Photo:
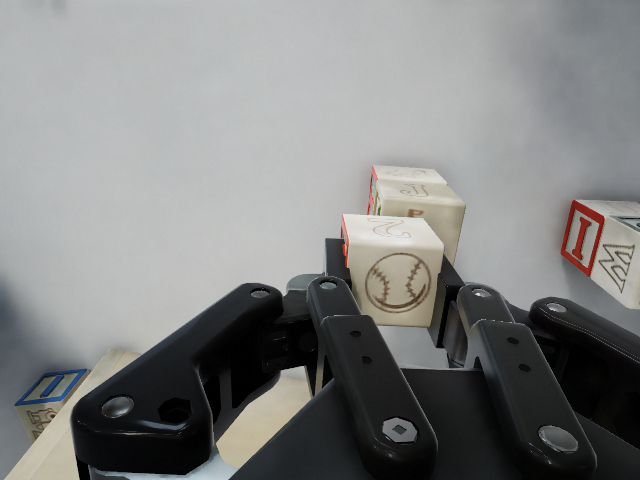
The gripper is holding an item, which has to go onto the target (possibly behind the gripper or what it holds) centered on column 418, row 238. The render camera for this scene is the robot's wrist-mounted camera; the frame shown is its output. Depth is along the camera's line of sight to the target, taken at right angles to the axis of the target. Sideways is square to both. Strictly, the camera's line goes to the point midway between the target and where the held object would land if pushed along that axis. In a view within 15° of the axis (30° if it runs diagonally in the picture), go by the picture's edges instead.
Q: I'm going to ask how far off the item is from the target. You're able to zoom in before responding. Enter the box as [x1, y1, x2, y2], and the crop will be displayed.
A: [190, 140, 480, 430]
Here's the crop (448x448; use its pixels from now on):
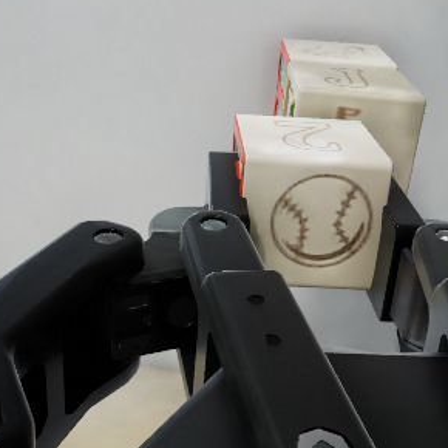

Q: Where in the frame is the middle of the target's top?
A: (353, 151)

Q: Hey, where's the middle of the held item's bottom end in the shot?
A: (291, 173)

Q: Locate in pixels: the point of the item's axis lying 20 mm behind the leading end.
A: (303, 206)

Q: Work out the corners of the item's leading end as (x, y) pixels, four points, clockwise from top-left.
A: (234, 112), (360, 119), (344, 231), (225, 225)

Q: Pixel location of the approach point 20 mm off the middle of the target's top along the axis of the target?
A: (368, 183)

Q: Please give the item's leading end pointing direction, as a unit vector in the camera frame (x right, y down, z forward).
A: [-0.02, -0.34, 0.94]

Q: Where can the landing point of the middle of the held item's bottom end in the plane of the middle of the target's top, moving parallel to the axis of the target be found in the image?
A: (290, 170)

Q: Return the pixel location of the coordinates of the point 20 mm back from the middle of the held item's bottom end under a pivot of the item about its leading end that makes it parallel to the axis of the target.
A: (299, 208)

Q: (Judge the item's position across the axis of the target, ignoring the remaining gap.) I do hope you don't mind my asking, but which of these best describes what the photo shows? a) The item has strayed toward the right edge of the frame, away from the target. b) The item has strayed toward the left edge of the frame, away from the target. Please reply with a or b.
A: b

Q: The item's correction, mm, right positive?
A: 16.0 mm

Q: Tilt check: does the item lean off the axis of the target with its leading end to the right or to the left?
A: left

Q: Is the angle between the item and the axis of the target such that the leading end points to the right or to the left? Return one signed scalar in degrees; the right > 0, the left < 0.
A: -3

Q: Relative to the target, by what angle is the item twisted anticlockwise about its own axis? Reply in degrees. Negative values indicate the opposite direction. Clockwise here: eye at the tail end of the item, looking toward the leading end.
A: 1

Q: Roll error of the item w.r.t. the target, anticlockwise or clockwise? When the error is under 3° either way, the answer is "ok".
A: ok

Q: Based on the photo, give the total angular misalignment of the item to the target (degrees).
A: 3
